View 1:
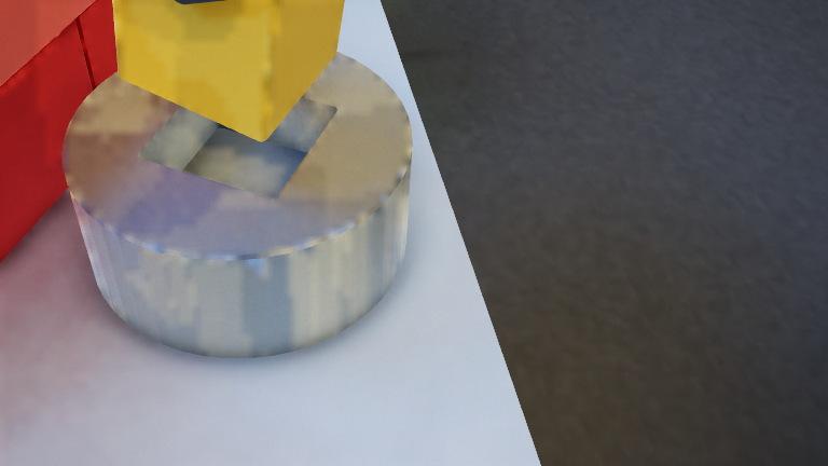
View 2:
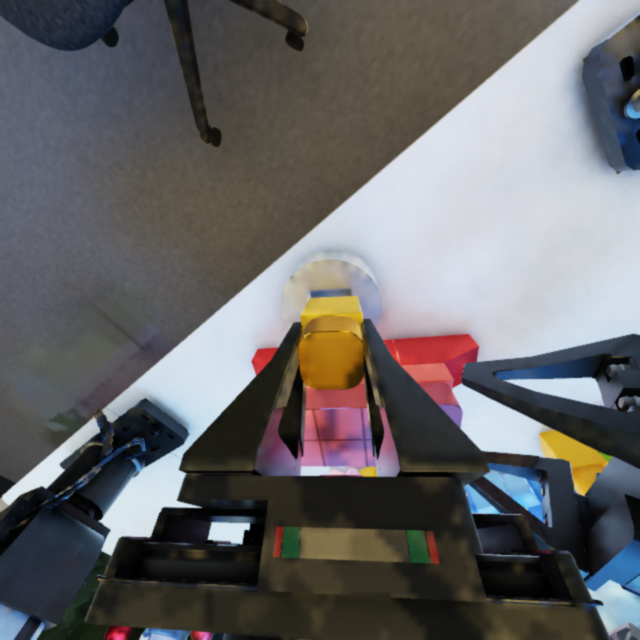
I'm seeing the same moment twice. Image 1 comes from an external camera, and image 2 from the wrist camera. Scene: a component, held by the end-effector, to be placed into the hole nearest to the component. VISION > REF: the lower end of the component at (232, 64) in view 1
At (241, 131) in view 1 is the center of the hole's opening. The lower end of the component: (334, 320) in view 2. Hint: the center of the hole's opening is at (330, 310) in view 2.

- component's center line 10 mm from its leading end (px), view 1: (234, 23)
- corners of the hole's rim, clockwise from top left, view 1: (211, 72), (339, 107), (275, 199), (135, 156)
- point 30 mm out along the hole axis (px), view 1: (227, 8)
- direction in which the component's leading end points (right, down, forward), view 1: [-0.19, 0.62, 0.76]
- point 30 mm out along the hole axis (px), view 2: (327, 330)
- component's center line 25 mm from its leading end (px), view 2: (333, 334)
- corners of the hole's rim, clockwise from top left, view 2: (305, 291), (351, 287), (353, 327), (311, 330)
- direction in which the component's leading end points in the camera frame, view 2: [0.08, -0.31, 0.95]
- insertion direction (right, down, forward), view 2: [0.09, -0.46, 0.88]
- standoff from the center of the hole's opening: 20 mm
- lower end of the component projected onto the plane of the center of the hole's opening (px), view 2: (335, 307)
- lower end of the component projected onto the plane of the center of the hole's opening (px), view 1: (240, 144)

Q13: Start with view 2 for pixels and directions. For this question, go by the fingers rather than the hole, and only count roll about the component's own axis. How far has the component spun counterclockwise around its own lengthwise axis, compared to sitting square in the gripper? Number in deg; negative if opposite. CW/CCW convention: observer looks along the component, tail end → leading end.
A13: -1

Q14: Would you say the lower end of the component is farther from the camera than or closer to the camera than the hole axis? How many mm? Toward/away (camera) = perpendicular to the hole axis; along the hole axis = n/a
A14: 3 mm closer

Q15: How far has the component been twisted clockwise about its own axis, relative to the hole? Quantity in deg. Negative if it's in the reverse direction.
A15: +2

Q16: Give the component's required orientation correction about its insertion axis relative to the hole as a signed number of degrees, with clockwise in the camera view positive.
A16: -2°

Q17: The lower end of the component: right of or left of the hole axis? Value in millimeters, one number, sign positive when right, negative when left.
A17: +3

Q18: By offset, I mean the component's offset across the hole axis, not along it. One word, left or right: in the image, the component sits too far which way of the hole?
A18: right

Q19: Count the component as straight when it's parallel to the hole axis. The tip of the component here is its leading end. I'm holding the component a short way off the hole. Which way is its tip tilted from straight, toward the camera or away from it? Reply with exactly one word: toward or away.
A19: away

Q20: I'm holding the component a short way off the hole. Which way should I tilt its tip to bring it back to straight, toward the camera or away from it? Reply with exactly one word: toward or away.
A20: toward

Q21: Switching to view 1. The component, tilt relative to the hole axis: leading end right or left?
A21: left

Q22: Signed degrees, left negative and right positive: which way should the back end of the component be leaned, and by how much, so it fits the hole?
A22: -7°
